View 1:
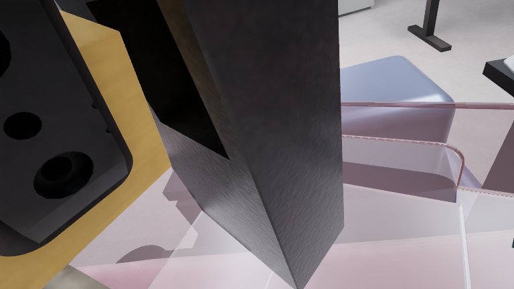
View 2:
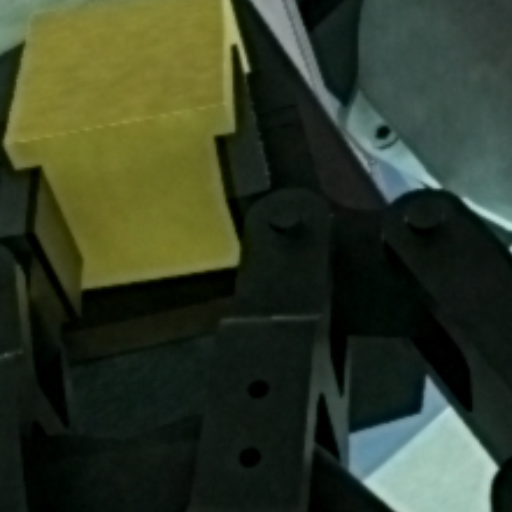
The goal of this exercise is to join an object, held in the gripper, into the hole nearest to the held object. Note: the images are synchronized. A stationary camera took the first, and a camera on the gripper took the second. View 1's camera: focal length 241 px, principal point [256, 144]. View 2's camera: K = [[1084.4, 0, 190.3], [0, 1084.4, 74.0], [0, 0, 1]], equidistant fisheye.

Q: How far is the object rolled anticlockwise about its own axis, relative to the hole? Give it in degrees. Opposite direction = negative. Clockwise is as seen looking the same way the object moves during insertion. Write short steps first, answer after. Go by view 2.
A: Across its leading end, its midline runs from [82, 219] to [268, 188]
Matched to the hole, that would run from [83, 238] to [263, 169]
So it's rolled about 17° clockwise
=> -17

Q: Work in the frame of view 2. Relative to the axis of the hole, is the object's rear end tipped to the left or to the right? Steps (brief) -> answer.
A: Leading end at [173, 204]
30 mm back along its center line: [127, 79]
If it were straight, that would be at [160, 65]
The difference has a component of 34.4 px to the left
At about 6.02 px/mm, that's 34.4 / 6.02 = 5.7 mm
Its rear end leans asin(5.7 / 30) = 11° that way, so its leading end points to the right
=> left

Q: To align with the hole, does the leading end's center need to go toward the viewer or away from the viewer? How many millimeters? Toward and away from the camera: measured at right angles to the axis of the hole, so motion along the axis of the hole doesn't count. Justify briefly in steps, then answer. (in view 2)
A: View 2: leading end at [173, 204], hole at [139, 247]
View 1: leading end at [99, 89], hole at [157, 81]
Let g be the gap along the axis, d the offset away from view 2's camera, and s the offset to the right in view 2
s ≈ 7.2 mm
In view 2 it looks 6.9 mm out along the axis: 0.75 g + 0.66 d - 0.02 s = 6.9
In view 1 it looks -5.0 mm across the axis (down is positive): 0.88 d - 0.48 s = -5.0
Solving: g = 10.9 mm, d = -1.8 mm
=> away, 1.8 mm

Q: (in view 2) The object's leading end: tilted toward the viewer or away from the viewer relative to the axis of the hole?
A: away
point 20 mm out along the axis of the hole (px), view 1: [76, 129]
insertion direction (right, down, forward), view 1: [0.66, -0.61, 0.44]
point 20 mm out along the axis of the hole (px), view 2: [129, 163]
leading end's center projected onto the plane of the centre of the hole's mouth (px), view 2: [177, 249]
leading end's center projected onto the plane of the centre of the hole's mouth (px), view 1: [139, 67]

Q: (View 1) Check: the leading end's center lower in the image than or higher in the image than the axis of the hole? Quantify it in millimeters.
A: higher, 4.8 mm

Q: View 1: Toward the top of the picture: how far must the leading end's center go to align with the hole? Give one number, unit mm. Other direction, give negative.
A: -4.8

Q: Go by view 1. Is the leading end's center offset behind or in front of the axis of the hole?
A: behind

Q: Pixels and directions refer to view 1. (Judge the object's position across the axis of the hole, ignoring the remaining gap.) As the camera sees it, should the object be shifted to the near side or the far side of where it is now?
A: the near side
